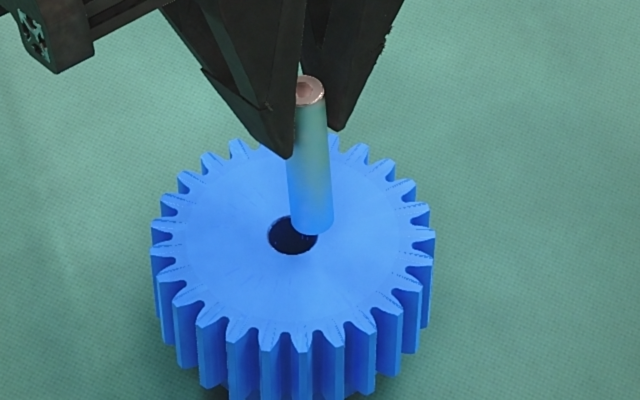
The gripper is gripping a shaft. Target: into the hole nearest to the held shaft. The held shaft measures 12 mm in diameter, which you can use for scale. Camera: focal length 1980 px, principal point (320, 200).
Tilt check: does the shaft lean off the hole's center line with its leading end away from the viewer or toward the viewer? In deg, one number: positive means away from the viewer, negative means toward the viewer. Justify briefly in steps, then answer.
Leading end at (312, 220)
50 mm back along its center line: (301, 89)
If it were straight, that would be at (312, 97)
The difference has a component of 8.6 px away from the viewer
At about 2.84 px/mm, that's 8.6 / 2.84 = 3.0 mm
Its back end leans asin(3.0 / 50) = 3° that way, so its leading end points toward the viewer
=> -3

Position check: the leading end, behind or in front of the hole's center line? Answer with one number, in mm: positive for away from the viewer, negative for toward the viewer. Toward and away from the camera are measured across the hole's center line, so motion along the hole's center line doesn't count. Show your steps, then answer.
Leading end at (312, 220), hole at (292, 235)
Gap along the axis ≈ 10.9 mm
Pushed straight in, it lands at (312, 244)
Its miss has a component of 9.7 px toward the viewer
Scale that way ≈ 2.77 px/mm
Offset = 9.7 / 2.77 = 3.5 mm
=> -3.5

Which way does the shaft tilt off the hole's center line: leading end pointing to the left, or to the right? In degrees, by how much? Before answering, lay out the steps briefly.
Leading end at (312, 220)
50 mm back along its center line: (301, 89)
If it were straight, that would be at (312, 97)
The difference has a component of 11.3 px to the left
At about 3.86 px/mm, that's 11.3 / 3.86 = 2.9 mm
Its back end leans asin(2.9 / 50) = 3° that way, so its leading end points to the right
=> 3° right

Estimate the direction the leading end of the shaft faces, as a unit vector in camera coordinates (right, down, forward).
[0.06, 0.68, 0.73]

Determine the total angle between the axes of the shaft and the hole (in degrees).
5
